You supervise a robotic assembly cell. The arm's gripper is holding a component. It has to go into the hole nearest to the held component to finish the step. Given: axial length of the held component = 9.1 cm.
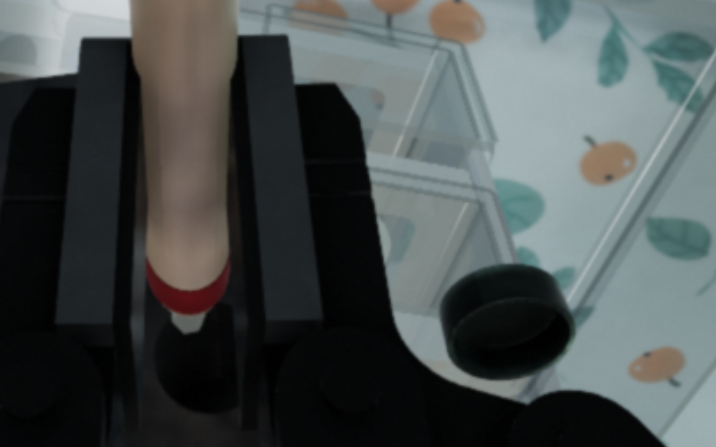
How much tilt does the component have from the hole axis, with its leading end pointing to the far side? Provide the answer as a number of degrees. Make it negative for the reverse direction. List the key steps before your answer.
Leading end at [188, 313]
50 mm back along its center line: [186, 79]
If it were straight, that would be at [157, 25]
The difference has a component of 49.4 px to the near side
At about 5.2 px/mm, that's 49.4 / 5.2 = 9.5 mm
Its rear end leans asin(9.5 / 50) = 11° that way, so its leading end points to the far side
Answer: 11
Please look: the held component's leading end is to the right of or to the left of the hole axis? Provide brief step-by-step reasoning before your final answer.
Leading end at [188, 313], hole at [209, 354]
Gap along the axis ≈ 3.6 mm
Pushed straight in, it lands at [190, 330]
Its miss has a component of 16.7 px left
Scale that way ≈ 6.99 px/mm
Offset = 16.7 / 6.99 = 2.4 mm
Answer: Left
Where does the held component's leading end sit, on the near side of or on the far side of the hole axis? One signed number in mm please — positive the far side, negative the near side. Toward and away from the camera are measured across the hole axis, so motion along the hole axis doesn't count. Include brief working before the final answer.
Leading end at [188, 313], hole at [209, 354]
Gap along the axis ≈ 3.6 mm
Pushed straight in, it lands at [190, 330]
Its miss has a component of 26.6 px to the far side
Scale that way ≈ 5.51 px/mm
Offset = 26.6 / 5.51 = 4.8 mm
Answer: 4.8
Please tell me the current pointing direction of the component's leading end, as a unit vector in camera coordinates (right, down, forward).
[0.01, 0.66, 0.75]
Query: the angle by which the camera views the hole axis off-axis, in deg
39°
